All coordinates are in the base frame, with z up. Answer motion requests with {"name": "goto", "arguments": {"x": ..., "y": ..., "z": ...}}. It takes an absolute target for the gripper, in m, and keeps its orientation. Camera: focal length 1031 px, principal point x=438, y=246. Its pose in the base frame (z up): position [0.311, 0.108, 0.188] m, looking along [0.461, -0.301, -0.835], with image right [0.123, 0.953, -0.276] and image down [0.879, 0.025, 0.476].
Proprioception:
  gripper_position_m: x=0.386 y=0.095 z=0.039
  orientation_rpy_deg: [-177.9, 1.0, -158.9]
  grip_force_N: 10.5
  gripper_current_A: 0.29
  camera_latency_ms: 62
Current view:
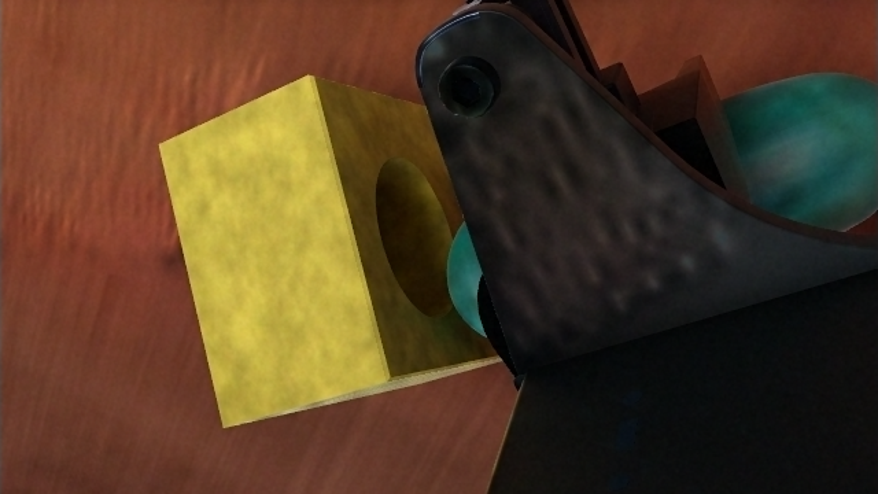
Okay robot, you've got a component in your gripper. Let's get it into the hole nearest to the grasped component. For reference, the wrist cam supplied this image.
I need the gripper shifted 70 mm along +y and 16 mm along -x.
{"name": "goto", "arguments": {"x": 0.370, "y": 0.165, "z": 0.039}}
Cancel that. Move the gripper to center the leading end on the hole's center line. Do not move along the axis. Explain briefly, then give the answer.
Now at x=0.386 y=0.095 z=0.039
Move by x=-0.011 y=-0.004 z=-0.001
x: 0.386 - 0.011 = 0.375
y: 0.095 - 0.004 = 0.091
z: 0.039 - 0.001 = 0.038
Answer: {"name": "goto", "arguments": {"x": 0.375, "y": 0.091, "z": 0.038}}
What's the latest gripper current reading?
0.29 A
